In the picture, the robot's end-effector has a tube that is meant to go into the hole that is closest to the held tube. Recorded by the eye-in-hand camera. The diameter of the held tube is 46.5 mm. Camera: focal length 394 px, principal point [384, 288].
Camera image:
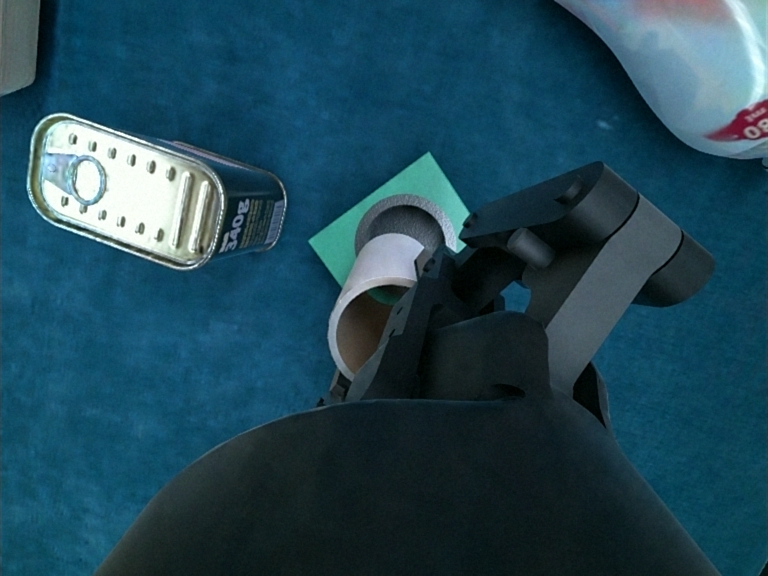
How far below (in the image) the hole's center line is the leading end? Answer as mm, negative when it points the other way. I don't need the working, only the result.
+14.9
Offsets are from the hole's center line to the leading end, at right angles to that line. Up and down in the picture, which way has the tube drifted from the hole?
Down
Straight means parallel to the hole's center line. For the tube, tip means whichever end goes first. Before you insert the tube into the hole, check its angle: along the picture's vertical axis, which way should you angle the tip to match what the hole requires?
Down
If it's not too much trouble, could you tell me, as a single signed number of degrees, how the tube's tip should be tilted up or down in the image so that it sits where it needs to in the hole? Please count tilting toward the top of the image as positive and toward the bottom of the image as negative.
-4°
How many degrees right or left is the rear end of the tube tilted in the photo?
3° right.
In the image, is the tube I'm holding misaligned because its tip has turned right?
No
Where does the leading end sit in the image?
[393, 272]
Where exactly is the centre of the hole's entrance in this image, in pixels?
[404, 246]
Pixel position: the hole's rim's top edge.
[405, 204]
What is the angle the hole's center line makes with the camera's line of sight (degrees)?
6
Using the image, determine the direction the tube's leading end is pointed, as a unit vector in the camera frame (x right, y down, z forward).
[0.03, -0.28, 0.96]
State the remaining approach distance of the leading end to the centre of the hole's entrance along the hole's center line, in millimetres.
Can't tell exactly when looking along the axis: probably 0 to 17 mm. A look from the side would settle it.
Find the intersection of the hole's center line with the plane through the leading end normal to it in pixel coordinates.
[404, 247]
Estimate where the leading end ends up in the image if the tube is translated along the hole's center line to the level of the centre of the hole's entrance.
[394, 270]
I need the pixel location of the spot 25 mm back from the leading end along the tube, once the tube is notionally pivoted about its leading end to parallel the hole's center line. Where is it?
[390, 280]
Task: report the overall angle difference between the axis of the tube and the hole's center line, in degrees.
5
